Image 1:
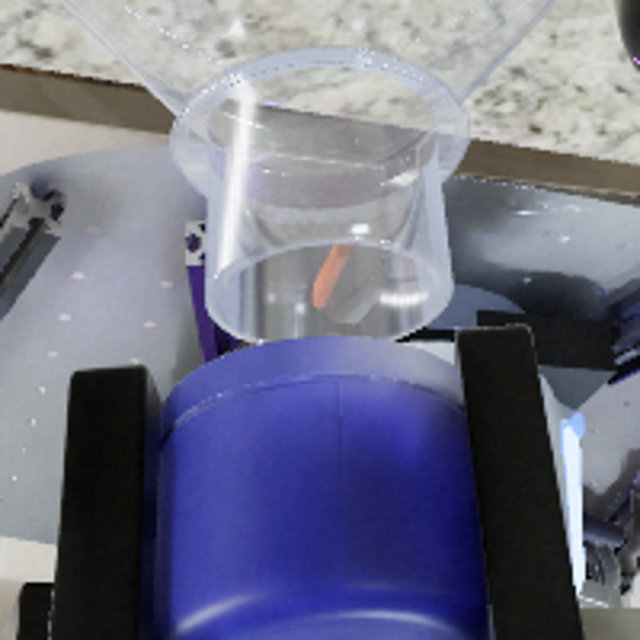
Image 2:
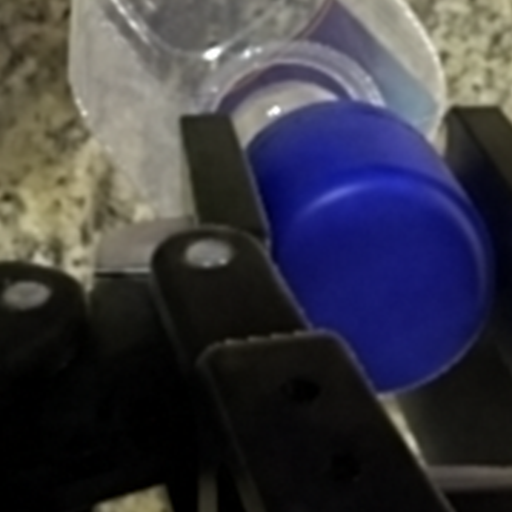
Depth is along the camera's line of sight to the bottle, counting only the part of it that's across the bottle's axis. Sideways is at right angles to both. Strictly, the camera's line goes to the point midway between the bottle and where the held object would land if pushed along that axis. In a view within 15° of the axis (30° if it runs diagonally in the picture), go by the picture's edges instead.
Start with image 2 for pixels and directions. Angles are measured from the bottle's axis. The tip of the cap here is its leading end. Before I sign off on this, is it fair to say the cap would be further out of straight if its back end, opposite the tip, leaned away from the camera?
Yes

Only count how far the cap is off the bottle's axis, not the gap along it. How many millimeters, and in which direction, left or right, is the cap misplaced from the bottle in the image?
2.0 mm, right

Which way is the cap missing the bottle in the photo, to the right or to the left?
It's missing it to the right.
